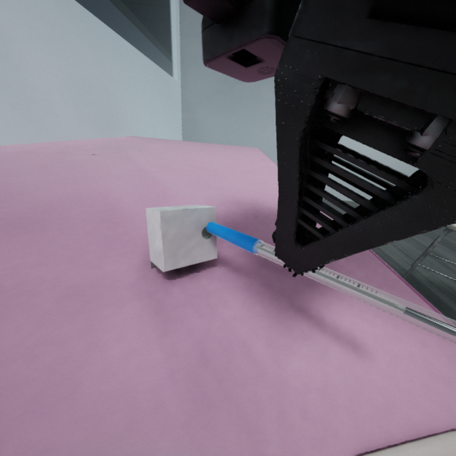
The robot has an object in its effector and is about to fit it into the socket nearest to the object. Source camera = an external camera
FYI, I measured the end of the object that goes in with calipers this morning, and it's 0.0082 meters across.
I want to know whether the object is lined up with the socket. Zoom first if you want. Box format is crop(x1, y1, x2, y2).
crop(170, 180, 270, 280)
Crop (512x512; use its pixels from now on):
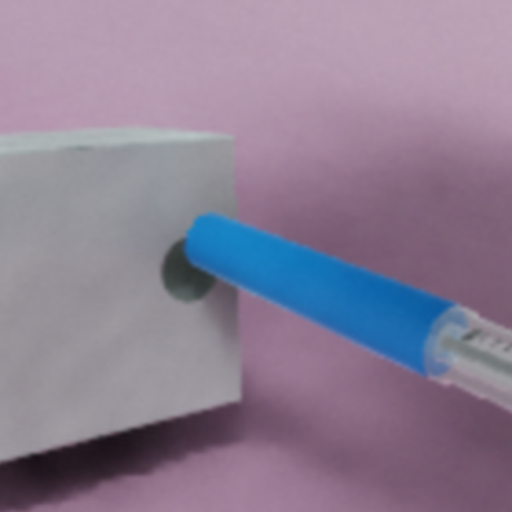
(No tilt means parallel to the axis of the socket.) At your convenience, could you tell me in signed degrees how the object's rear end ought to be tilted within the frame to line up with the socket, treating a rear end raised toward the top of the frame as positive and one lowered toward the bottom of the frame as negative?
+6°
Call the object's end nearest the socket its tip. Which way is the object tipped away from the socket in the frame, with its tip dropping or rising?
rising
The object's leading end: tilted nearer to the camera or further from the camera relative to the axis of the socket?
nearer
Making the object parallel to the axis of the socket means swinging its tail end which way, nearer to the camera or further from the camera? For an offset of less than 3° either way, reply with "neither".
nearer
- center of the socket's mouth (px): x=190, y=269
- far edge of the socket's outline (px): x=217, y=276
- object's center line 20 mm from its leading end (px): x=308, y=283
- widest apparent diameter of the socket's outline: 67 px
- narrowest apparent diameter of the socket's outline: 56 px
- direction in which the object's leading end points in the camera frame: [-0.73, -0.29, 0.62]
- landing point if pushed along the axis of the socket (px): x=193, y=236
